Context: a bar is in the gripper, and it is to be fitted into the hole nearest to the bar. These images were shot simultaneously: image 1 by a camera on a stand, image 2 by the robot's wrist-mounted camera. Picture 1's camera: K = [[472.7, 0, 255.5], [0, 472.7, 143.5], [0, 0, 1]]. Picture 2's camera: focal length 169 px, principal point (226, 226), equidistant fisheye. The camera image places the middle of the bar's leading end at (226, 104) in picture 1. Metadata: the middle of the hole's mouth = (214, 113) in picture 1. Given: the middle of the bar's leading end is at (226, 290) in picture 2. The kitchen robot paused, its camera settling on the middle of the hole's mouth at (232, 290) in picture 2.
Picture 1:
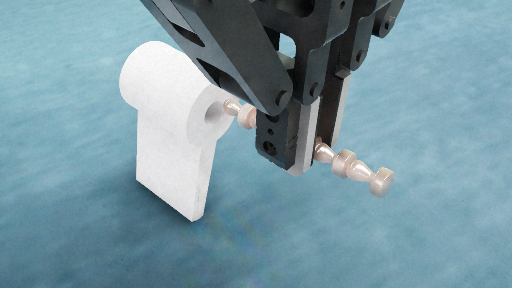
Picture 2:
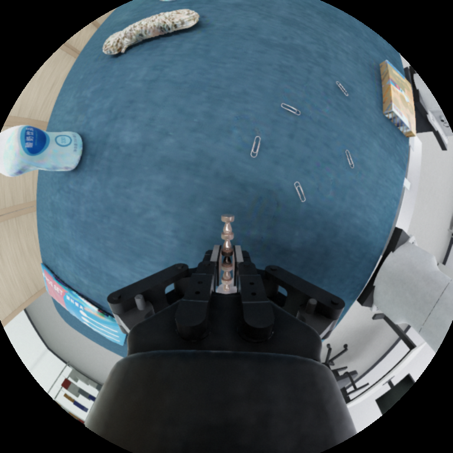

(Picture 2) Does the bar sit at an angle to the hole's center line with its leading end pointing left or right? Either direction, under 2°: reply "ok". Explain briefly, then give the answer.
Leading end at (226, 290)
50 mm back along its center line: (227, 247)
If it were straight, that would be at (227, 246)
The difference has a component of 0.2 px right
At about 1.09 px/mm, that's 0.2 / 1.09 = 0.2 mm
Its rear end leans asin(0.2 / 50) = 0° that way
Final answer: ok
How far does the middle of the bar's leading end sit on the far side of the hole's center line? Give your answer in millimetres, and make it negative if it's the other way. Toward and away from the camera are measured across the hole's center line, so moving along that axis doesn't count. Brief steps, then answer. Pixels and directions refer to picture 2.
Picture 2: leading end at (226, 290), hole at (232, 290)
Picture 1: leading end at (226, 104), hole at (214, 113)
Let g be the gap along the axis, d the offset away from picture 2's camera, and s the offset to the right in picture 2
s ≈ -6.5 mm
In picture 2 it looks -0.2 mm out along the axis: 0.8 g + 0.59 d + 0.01 s = -0.2
In picture 1 it looks -6.1 mm across the axis (down is positive): 0.68 d + 0.74 s = -6.1
Solving: g = 1.2 mm, d = -1.9 mm
Final answer: -1.9
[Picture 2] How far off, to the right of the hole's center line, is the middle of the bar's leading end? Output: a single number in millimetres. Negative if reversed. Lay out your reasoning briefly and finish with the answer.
Leading end at (226, 290), hole at (232, 290)
Gap along the axis ≈ 1.2 mm
Pushed straight in, it lands at (226, 291)
Its miss has a component of 6.2 px left
Scale that way ≈ 0.95 px/mm
Offset = 6.2 / 0.95 = 6.5 mm
Final answer: -6.5
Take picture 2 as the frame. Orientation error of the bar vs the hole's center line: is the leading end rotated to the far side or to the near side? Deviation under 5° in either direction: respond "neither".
neither
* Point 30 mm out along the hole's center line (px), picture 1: (266, 144)
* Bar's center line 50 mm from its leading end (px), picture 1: (319, 151)
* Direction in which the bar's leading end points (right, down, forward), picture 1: [-0.76, -0.41, 0.51]
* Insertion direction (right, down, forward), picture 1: [-0.76, -0.45, 0.47]
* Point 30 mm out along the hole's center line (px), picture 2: (233, 265)
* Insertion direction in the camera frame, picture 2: [-0.01, 0.97, 0.26]
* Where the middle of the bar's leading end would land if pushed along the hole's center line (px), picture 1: (224, 103)
